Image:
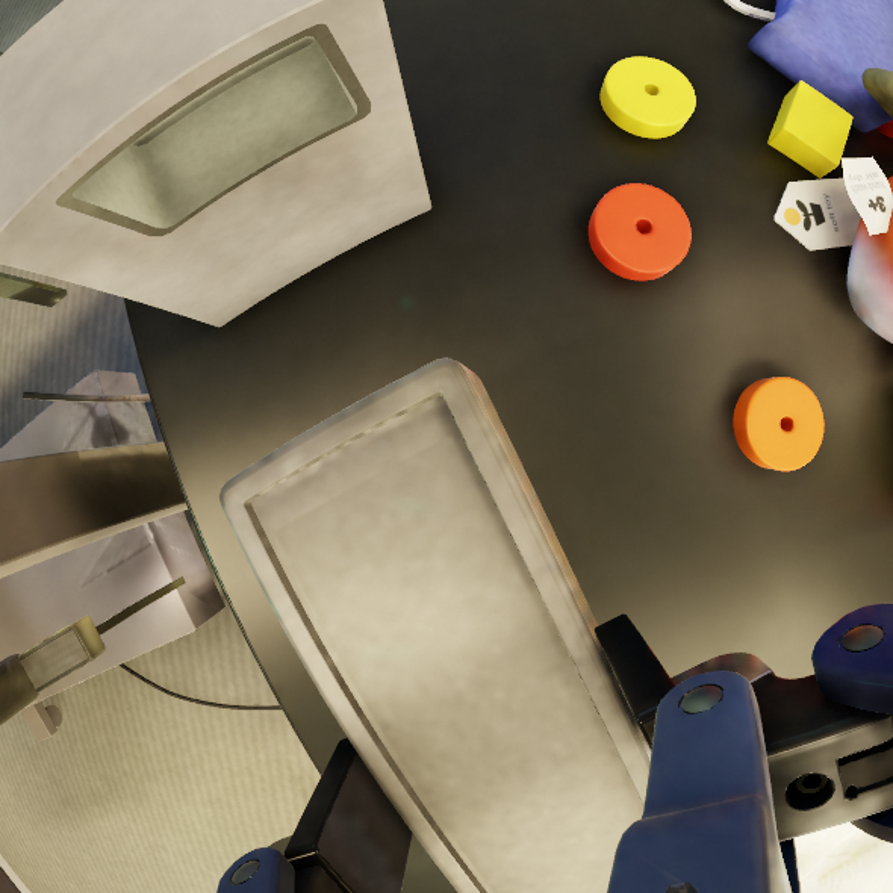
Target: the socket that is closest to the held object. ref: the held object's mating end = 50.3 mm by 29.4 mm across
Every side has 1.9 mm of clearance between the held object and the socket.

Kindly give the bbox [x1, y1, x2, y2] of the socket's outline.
[71, 28, 359, 237]

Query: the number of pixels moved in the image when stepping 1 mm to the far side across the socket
2.8

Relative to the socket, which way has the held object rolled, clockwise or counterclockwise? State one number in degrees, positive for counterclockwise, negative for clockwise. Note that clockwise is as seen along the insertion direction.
0

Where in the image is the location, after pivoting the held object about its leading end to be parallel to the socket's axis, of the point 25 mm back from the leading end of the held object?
(410, 537)

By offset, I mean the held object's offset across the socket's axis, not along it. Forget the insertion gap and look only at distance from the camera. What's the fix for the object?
Move it toward the camera.

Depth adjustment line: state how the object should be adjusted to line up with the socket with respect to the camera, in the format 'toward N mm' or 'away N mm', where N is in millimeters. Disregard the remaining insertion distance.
toward 6.2 mm

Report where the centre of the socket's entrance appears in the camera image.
(222, 142)

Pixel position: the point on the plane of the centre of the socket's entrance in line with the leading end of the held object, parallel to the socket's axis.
(230, 156)

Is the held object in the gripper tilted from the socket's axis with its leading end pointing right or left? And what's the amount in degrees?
0°

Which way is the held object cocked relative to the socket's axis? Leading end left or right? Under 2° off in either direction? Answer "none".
none

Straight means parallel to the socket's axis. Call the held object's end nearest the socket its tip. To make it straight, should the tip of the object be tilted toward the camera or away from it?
The tip should be tilted 2° toward the camera.

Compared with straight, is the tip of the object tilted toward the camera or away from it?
The tip is tilted 2° away from the camera.

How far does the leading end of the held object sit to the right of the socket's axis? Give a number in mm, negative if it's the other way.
0.4

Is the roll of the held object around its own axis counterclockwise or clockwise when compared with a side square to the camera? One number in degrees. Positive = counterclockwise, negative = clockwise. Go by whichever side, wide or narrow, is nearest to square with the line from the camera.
13
